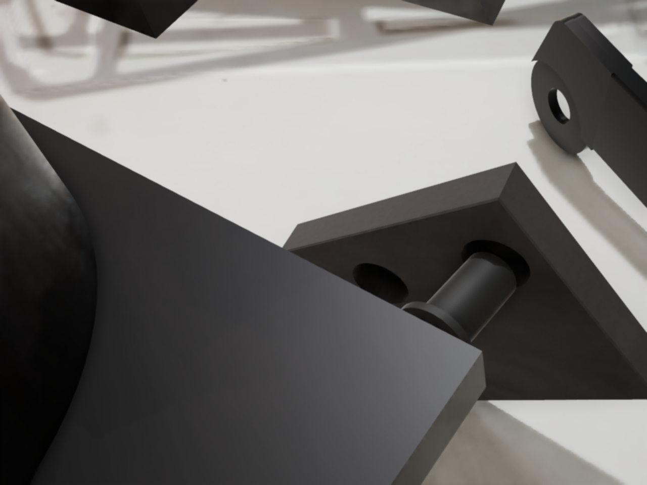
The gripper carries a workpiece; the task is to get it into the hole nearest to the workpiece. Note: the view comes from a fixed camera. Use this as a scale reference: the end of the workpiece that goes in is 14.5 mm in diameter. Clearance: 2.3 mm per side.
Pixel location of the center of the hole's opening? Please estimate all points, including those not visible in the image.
[495, 264]
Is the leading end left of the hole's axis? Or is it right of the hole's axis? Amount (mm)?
0.3 mm right
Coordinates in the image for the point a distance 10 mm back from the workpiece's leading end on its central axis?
[471, 296]
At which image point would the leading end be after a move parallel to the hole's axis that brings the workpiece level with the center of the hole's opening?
[496, 262]
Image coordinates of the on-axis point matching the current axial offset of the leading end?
[489, 276]
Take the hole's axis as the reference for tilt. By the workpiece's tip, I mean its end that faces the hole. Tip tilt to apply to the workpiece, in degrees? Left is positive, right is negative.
+13°
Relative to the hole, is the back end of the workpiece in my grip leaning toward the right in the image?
No
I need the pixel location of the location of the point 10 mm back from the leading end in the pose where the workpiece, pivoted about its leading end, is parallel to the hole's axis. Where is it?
[478, 303]
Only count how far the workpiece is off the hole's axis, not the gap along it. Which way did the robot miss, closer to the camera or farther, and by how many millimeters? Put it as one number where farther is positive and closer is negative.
-0.9 mm
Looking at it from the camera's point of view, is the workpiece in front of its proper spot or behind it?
front
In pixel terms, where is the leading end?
[491, 274]
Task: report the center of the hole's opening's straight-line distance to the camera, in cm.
22.0 cm
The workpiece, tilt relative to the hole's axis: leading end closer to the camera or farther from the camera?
Farther
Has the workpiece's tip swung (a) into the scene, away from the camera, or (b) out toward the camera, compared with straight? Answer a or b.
a
